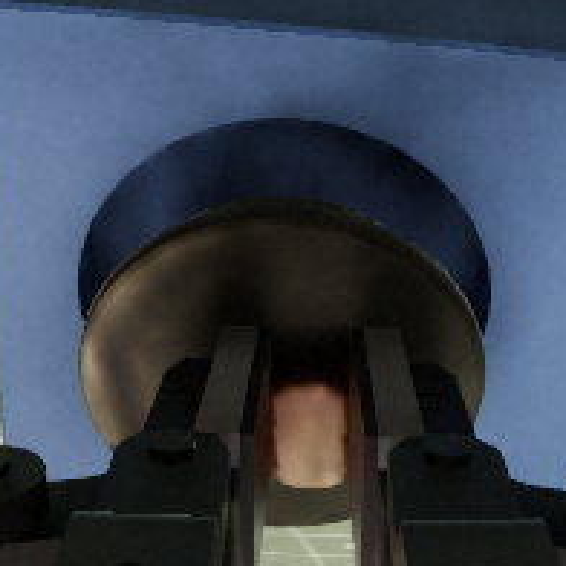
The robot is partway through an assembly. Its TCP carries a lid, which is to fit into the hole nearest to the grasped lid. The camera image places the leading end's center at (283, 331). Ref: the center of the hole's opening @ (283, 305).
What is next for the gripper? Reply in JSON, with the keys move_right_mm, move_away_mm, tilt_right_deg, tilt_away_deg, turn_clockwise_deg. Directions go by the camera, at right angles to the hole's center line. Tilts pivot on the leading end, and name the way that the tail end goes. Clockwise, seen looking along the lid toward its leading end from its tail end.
{"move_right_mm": -0.3, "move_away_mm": -4.7, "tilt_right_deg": 0, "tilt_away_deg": 0, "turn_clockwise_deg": 0}
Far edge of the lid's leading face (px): (277, 446)
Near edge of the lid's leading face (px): (291, 194)
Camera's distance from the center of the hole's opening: 17.1 cm

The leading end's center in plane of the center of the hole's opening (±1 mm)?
Yes
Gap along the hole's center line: 0.3 mm
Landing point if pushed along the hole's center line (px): (283, 330)
